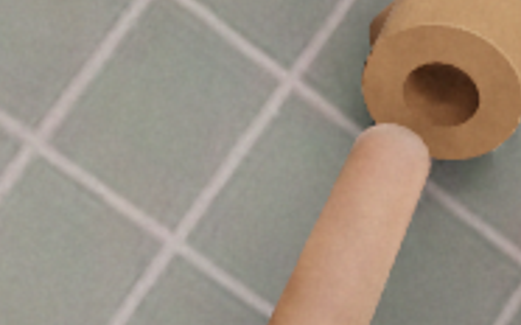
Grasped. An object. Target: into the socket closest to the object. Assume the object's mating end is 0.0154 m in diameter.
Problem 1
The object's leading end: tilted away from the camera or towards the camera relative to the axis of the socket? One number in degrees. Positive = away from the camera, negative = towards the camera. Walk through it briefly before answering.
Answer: Leading end at (396,146)
30 mm back along its center line: (350,253)
If it were straight, that would be at (352,251)
The difference has a component of 2.2 px away from the camera
At about 3.9 px/mm, that's 2.2 / 3.9 = 0.6 mm
Its rear end leans asin(0.6 / 30) = 1° that way, so its leading end points towards the camera
=> -1
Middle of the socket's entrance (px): (440,95)
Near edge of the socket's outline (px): (452,65)
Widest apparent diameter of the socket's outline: 78 px
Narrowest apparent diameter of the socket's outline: 63 px
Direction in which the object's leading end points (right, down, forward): [0.35, -0.68, 0.65]
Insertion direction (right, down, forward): [0.34, -0.67, 0.66]
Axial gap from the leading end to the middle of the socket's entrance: 20.5 mm
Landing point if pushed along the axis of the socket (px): (420,86)
